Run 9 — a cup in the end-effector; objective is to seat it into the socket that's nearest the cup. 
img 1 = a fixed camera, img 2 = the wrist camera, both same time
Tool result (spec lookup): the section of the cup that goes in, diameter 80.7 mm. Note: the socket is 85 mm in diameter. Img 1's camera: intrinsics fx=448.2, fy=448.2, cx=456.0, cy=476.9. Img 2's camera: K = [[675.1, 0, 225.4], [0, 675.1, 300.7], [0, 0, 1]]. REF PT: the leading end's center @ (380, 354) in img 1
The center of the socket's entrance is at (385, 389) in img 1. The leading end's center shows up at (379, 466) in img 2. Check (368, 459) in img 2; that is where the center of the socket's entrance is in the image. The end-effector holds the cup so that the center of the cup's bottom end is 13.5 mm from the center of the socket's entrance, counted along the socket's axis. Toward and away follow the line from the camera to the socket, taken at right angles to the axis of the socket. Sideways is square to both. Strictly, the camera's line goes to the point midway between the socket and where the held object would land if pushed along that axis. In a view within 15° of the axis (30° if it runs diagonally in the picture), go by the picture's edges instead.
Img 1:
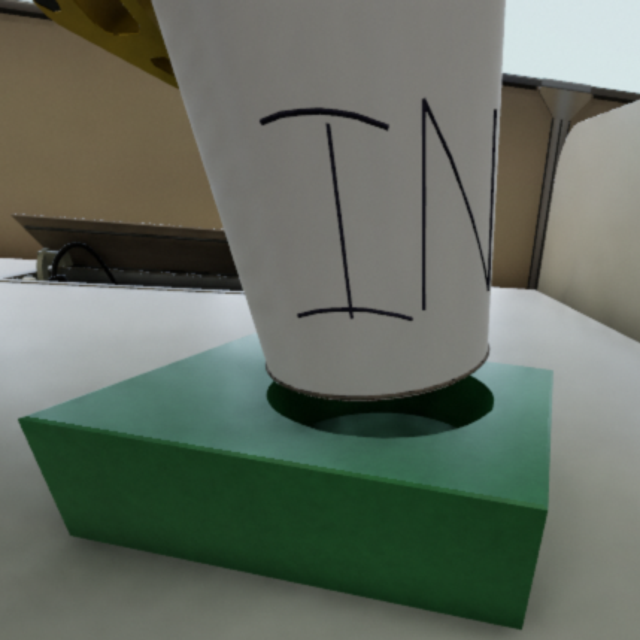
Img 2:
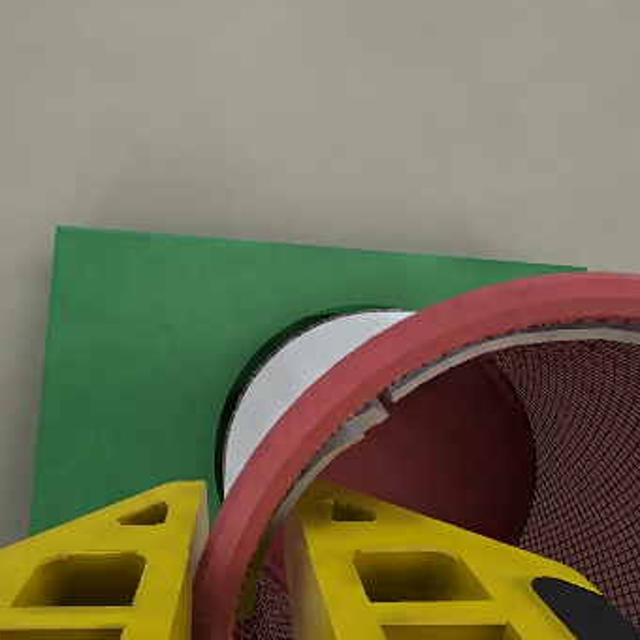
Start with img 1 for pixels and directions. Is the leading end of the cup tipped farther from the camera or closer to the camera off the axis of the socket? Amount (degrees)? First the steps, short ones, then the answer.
If it were straight, the cup would be seen about 74° from end-on
It's seen about 69° from end-on
Its back end leans 74 - 69 = 5° closer to the camera, so its leading end points farther from the camera
Answer: 5° farther
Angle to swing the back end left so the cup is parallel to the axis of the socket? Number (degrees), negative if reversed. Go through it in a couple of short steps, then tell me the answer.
Leading end at (380, 354)
50 mm back along its center line: (361, 194)
If it were straight, that would be at (379, 194)
The difference has a component of 18.2 px left
At about 3.33 px/mm, that's 18.2 / 3.33 = 5.5 mm
Its back end leans asin(5.5 / 50) = 6° that way, so its leading end points right
Answer: -6
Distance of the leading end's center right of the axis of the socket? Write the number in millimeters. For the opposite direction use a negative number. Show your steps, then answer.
Leading end at (380, 354), socket at (385, 389)
Gap along the axis ≈ 13.5 mm
Pushed straight in, it lands at (381, 389)
Its miss has a component of 3.7 px left
Scale that way ≈ 2.64 px/mm
Offset = 3.7 / 2.64 = 1.4 mm
Answer: -1.4
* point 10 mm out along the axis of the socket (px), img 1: (384, 364)
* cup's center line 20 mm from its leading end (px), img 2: (402, 489)
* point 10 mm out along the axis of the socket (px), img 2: (380, 463)
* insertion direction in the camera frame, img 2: [-0.10, 0.11, 0.99]
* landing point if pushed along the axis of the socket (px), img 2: (363, 459)
